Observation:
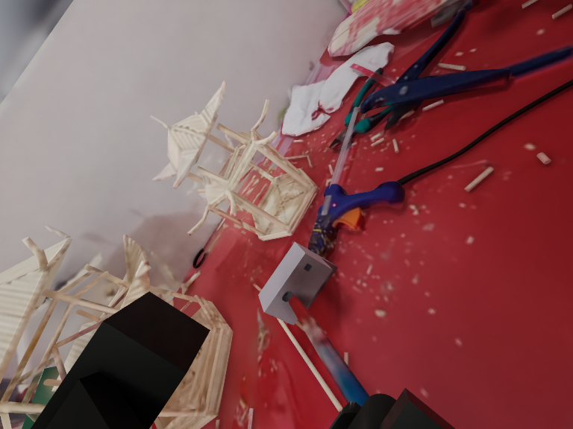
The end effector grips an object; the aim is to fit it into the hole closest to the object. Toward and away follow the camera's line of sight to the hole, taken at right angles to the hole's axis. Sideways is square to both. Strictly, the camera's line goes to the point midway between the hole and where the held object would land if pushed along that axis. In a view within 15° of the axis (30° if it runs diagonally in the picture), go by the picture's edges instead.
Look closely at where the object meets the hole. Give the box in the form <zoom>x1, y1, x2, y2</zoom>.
<zoom>250, 250, 350, 350</zoom>
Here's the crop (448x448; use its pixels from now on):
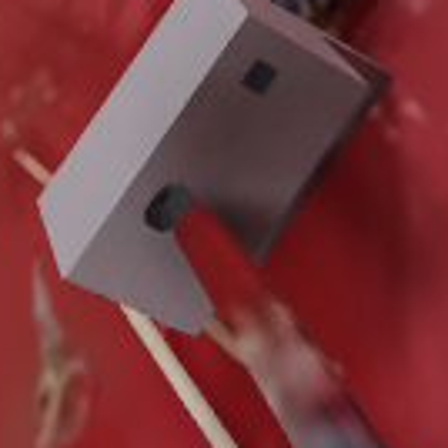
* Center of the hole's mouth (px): [169, 207]
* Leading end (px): [193, 224]
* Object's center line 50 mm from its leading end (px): [307, 390]
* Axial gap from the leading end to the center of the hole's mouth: 0.4 cm
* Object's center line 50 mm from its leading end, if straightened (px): [282, 387]
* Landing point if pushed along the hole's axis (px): [187, 214]
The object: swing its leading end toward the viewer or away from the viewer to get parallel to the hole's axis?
Away
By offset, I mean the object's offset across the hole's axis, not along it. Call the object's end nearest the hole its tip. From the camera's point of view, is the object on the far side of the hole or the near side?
The far side
